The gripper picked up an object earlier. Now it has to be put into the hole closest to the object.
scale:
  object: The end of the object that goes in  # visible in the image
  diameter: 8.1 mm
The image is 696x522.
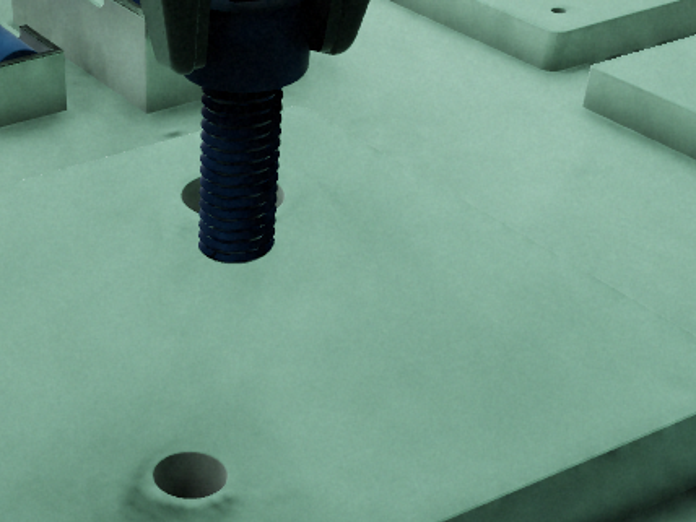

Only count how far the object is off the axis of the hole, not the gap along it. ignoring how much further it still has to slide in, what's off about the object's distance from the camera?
it's too far
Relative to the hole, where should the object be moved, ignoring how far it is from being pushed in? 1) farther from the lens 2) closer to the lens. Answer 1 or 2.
2
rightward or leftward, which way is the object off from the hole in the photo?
rightward
